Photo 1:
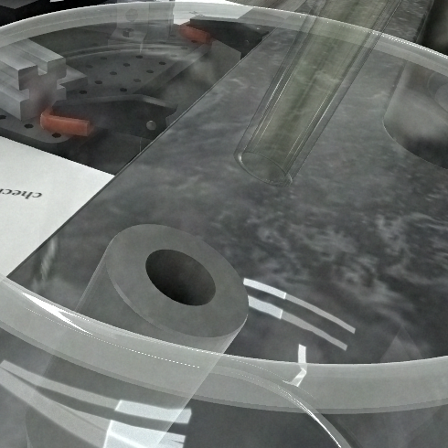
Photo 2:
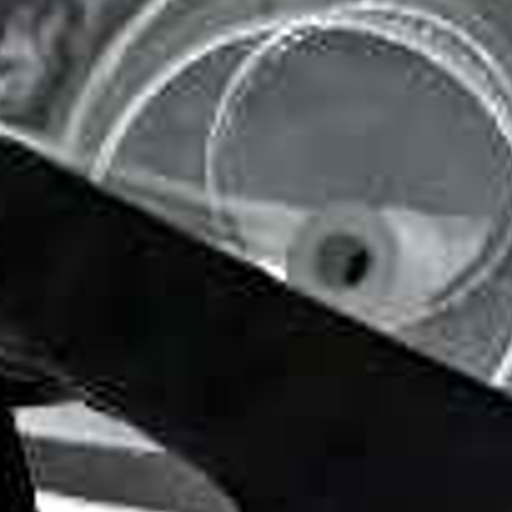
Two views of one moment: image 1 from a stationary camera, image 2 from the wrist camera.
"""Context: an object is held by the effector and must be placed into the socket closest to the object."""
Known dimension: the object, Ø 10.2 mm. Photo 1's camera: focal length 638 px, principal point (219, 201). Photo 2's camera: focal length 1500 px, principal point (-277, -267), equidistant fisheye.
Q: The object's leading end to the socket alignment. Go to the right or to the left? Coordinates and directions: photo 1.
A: Left
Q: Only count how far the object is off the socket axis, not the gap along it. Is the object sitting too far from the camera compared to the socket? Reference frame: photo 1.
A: Yes
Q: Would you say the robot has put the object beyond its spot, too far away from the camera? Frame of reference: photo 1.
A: Yes
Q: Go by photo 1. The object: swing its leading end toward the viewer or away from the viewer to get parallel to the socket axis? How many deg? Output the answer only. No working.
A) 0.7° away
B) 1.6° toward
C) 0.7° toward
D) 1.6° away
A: D
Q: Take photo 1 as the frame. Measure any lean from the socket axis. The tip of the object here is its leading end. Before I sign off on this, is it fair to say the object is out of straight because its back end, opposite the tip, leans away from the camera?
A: Yes
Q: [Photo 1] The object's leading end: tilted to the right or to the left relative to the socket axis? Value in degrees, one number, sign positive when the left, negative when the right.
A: -2.3
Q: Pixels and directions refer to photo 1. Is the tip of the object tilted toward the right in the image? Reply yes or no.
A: yes
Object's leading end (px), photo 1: (262, 168)
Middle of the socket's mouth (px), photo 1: (181, 276)
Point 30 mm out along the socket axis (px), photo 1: (276, 122)
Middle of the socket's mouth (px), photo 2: (341, 260)
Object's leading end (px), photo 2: (273, 240)
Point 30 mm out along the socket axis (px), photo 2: (302, 243)
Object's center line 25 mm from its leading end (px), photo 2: (230, 228)
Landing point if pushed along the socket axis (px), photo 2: (299, 251)
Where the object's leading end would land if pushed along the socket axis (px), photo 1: (207, 254)
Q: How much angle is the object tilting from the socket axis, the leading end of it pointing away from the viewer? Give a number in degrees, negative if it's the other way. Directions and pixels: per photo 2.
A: -0.6
